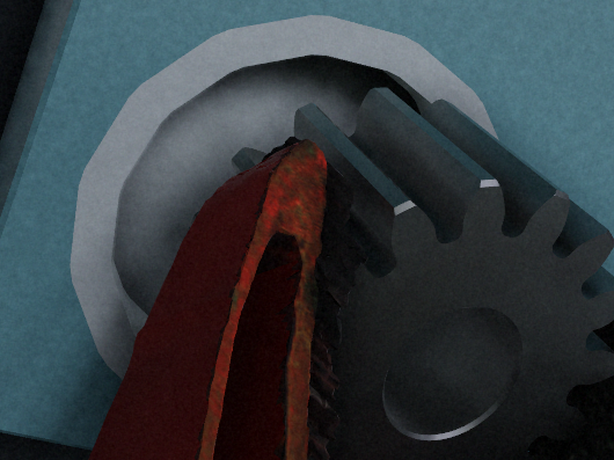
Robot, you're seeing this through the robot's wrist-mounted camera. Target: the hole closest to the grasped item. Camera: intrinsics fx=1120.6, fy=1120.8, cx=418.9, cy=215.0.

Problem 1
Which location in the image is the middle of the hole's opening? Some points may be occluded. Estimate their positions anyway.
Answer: (307, 243)
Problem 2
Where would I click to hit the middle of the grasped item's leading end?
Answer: (355, 257)
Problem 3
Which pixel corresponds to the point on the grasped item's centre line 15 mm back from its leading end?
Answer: (410, 322)
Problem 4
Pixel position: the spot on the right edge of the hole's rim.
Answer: (483, 224)
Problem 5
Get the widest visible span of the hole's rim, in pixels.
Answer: 380
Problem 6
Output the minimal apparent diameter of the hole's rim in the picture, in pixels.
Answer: 347
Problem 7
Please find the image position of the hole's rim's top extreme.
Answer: (300, 55)
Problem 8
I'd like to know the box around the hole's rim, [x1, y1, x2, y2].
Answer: [112, 54, 481, 413]
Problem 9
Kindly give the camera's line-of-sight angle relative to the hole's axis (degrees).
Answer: 23.3
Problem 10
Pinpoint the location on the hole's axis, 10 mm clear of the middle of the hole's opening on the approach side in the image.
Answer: (327, 272)
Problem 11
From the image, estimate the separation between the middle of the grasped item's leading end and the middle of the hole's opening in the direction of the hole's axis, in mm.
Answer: 4.6
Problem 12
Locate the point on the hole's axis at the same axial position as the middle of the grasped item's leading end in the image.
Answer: (316, 256)
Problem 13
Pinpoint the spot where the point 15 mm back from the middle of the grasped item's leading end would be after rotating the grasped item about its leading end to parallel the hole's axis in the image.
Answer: (393, 304)
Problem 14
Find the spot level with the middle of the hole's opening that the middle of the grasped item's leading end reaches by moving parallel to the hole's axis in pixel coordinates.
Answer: (345, 244)
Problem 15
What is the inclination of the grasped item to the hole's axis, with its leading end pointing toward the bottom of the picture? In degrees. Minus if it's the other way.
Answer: -9.6
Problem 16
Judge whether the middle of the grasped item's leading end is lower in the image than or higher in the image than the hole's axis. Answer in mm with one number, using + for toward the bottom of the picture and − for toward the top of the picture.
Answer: +0.7
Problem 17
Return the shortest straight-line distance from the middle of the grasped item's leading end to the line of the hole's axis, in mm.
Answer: 4.8
